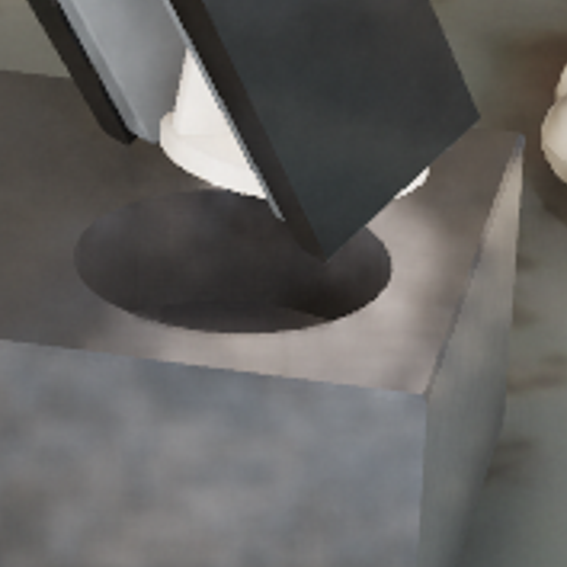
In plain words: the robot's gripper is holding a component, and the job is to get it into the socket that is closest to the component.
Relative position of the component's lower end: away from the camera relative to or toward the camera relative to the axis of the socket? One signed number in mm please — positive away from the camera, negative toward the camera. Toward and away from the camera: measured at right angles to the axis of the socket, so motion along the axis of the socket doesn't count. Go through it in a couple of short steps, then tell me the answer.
Lower end at (292, 156), socket at (233, 259)
Gap along the axis ≈ 5.4 mm
Pushed straight in, it lands at (290, 211)
Its miss has a component of 50.8 px away from the camera
Scale that way ≈ 5.08 px/mm
Offset = 50.8 / 5.08 = 10.0 mm
Final answer: +10.0
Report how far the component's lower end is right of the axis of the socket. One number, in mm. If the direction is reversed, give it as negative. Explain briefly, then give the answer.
Lower end at (292, 156), socket at (233, 259)
Gap along the axis ≈ 5.4 mm
Pushed straight in, it lands at (290, 211)
Its miss has a component of 54.8 px right
Scale that way ≈ 11.39 px/mm
Offset = 54.8 / 11.39 = 4.8 mm
Final answer: +4.8
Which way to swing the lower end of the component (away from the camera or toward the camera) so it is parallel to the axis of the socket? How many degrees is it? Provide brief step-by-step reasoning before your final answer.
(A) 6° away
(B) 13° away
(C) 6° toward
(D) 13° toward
Lower end at (292, 156)
10 mm back along its center line: (308, 49)
If it were straight, that would be at (297, 53)
The difference has a component of 4.5 px away from the camera
At about 4.73 px/mm, that's 4.5 / 4.73 = 1.0 mm
Its top leans asin(1.0 / 10) = 6° that way, so its lower end points toward the camera
Final answer: A
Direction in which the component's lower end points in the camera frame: [-0.13, 0.91, 0.39]
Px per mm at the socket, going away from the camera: 5.2
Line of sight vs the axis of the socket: 63°
